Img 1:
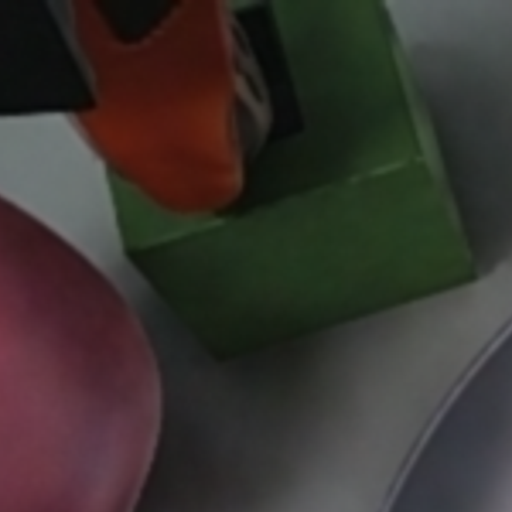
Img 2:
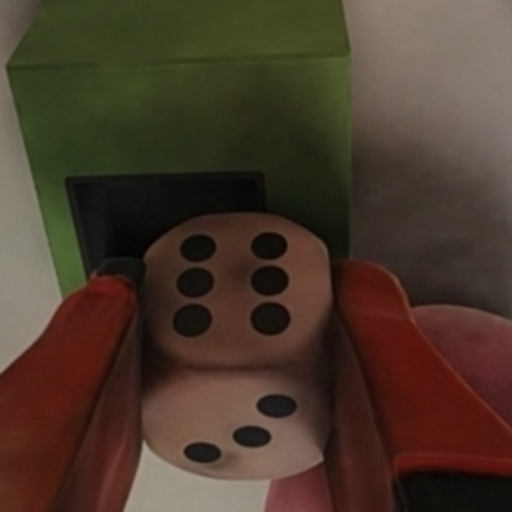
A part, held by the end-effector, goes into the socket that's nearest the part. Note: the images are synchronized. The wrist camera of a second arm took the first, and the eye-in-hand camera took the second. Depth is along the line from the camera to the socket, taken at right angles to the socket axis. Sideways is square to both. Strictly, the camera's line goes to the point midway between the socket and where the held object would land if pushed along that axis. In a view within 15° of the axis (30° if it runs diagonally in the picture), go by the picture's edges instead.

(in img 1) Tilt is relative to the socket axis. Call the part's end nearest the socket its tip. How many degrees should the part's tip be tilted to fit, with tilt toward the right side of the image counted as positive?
-6.6°
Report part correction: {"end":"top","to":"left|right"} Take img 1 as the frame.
{"end":"top","to":"right"}
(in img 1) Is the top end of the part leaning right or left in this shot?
Left.
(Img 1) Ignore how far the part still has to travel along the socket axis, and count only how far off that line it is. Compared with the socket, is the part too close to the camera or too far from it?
Too close
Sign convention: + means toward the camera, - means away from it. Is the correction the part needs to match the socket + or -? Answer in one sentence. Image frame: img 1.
The correction is -.
